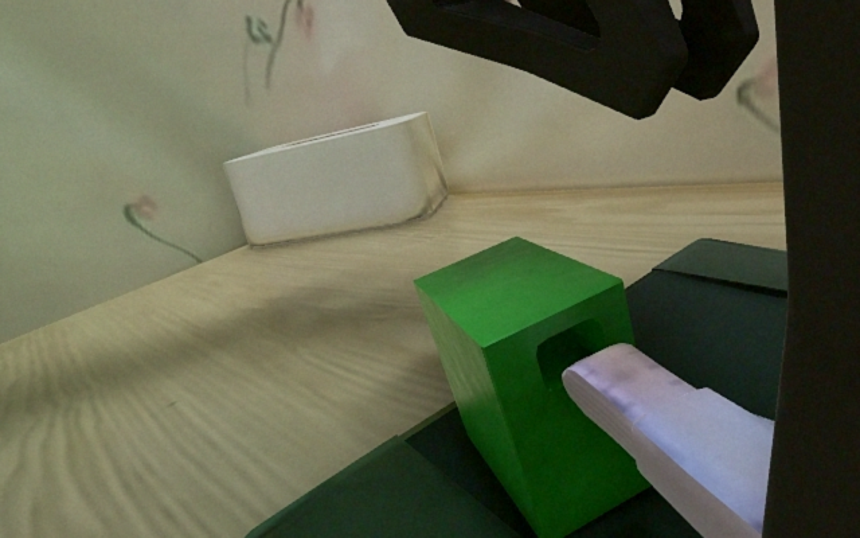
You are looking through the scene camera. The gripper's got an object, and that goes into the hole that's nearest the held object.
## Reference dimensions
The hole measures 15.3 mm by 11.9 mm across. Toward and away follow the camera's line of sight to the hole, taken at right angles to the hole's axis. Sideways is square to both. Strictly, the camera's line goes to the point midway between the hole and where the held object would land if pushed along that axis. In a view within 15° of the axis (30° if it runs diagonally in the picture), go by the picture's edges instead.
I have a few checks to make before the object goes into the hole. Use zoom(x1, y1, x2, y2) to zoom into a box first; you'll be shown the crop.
zoom(500, 178, 860, 538)
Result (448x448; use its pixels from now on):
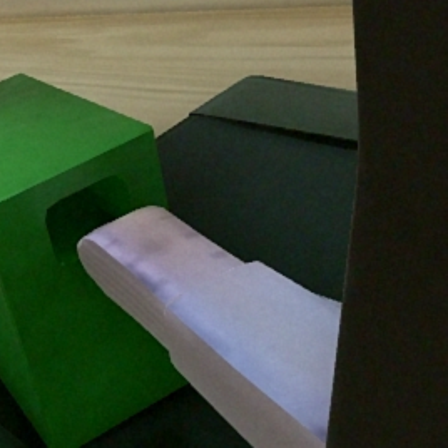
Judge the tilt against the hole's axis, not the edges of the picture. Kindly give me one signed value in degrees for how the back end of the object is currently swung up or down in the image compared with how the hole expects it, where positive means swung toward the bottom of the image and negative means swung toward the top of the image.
+2°
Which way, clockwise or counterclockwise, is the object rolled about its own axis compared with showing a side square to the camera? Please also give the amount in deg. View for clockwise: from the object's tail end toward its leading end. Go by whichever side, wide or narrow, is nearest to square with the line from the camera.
32° clockwise
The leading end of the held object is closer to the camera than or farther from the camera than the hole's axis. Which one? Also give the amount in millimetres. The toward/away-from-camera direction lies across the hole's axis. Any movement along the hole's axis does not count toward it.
0.6 mm farther
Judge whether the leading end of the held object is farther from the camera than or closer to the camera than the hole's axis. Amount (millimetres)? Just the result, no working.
0.6 mm farther
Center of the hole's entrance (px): [91, 219]
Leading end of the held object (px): [114, 235]
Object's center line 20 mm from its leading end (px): [209, 310]
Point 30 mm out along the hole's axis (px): [239, 324]
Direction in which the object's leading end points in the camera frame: [-0.30, -0.28, 0.91]
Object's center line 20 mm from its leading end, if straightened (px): [212, 305]
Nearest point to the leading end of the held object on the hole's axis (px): [111, 234]
